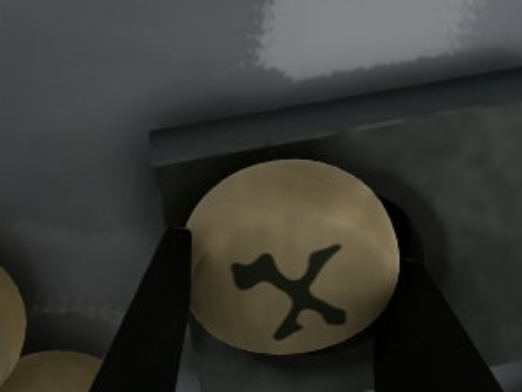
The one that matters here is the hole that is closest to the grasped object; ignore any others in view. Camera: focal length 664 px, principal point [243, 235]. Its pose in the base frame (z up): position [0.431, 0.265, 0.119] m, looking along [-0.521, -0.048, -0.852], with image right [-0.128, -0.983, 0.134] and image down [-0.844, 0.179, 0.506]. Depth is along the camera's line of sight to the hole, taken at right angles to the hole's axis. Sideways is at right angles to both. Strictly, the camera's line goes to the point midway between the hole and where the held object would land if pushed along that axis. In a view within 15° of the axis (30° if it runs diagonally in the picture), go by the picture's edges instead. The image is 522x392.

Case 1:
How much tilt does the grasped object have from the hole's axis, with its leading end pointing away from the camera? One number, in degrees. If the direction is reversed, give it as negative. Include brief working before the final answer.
If it were straight, the grasped object would be seen about 33° from end-on
It's seen about 44° from end-on
Its rear end leans 44 - 33 = 11° away from the camera, so its leading end points toward the camera
Answer: -11

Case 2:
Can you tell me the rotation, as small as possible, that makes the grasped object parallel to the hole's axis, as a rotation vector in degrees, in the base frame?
[5, 12, 0]

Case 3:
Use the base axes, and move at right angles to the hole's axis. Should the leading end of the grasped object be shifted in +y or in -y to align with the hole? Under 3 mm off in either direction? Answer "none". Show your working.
Move right ≈ 4.7 mm, along [0.24, -0.97, 0.00]
Move away from the camera ≈ 15.7 mm, along [-0.97, -0.24, 0.00]
y: 4.7 × -0.97 + 15.7 × -0.24 = -8.3 mm
Answer: -y

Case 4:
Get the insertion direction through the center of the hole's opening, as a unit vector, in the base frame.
[0.00, 0.00, -1.00]

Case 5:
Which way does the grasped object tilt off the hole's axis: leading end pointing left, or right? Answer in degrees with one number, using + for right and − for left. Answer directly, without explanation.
8

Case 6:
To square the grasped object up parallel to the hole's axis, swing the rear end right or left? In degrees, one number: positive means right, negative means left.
8

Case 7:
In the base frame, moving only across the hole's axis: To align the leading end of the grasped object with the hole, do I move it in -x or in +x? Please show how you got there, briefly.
Move right ≈ 4.7 mm, along [0.24, -0.97, 0.00]
Move away from the camera ≈ 15.7 mm, along [-0.97, -0.24, 0.00]
x: 4.7 × 0.24 + 15.7 × -0.97 = -14.1 mm
Answer: -x

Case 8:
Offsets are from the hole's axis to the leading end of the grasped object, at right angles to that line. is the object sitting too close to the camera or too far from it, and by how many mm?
too close to the camera, 15.7 mm

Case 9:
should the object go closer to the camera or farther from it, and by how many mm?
farther from the camera, 15.7 mm

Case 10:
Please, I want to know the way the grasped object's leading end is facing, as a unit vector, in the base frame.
[0.21, -0.09, -0.97]

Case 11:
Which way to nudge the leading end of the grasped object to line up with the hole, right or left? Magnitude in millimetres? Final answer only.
4.7 mm right

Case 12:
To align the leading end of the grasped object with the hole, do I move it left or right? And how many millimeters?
4.7 mm right

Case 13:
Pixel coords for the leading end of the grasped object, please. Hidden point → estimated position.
[283, 235]

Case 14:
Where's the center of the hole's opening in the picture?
[328, 277]

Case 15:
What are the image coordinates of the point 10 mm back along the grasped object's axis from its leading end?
[290, 277]

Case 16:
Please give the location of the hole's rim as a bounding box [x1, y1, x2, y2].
[229, 188, 424, 354]

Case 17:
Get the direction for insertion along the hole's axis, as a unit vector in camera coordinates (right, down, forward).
[-0.13, -0.51, 0.85]

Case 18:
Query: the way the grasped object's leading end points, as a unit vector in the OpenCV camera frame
[-0.07, -0.68, 0.73]

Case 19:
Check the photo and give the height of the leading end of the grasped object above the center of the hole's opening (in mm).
4.5

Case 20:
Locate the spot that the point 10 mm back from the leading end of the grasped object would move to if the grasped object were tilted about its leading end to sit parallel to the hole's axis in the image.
[295, 266]

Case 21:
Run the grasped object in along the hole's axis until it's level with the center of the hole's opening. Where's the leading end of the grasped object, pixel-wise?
[279, 223]
